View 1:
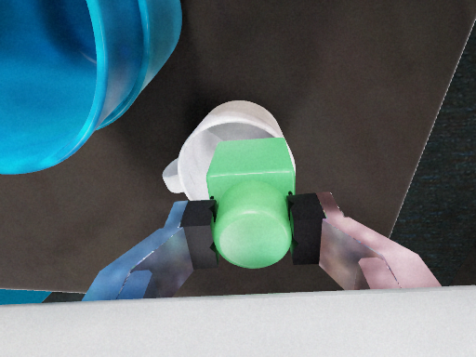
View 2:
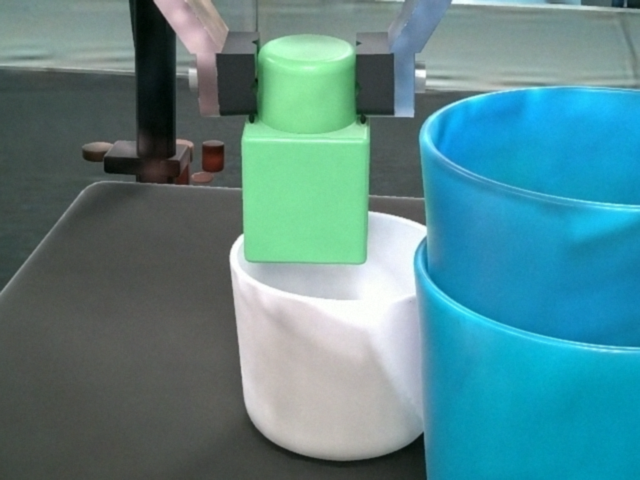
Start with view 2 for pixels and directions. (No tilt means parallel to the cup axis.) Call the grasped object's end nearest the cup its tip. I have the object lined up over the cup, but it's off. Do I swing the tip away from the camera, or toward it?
Toward the camera.

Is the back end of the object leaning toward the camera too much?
Yes

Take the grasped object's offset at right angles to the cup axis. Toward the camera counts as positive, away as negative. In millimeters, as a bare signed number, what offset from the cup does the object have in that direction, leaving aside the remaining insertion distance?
8

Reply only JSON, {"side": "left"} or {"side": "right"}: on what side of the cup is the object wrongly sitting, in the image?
{"side": "left"}

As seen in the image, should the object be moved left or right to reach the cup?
Right
